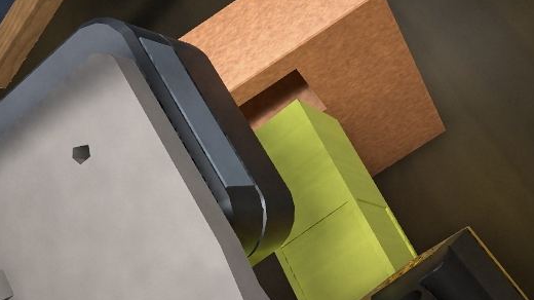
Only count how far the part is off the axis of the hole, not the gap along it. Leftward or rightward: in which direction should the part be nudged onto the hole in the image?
Rightward
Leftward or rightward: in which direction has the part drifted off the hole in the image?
Leftward
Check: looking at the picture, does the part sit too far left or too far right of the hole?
Too far left
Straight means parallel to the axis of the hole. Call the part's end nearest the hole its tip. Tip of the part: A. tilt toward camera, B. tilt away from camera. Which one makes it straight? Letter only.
B
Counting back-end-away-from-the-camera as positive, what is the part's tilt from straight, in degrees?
8 degrees
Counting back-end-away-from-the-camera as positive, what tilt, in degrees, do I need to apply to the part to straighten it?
-8 degrees
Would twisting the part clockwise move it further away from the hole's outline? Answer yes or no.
No
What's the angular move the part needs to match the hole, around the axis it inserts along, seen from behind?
11 degrees clockwise
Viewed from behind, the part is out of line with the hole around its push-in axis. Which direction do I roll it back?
Clockwise
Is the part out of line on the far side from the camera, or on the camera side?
On the camera side, 13 mm.
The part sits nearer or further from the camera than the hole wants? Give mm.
Nearer, 13 mm.
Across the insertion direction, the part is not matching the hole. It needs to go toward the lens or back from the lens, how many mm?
Back from the lens, 13 mm.
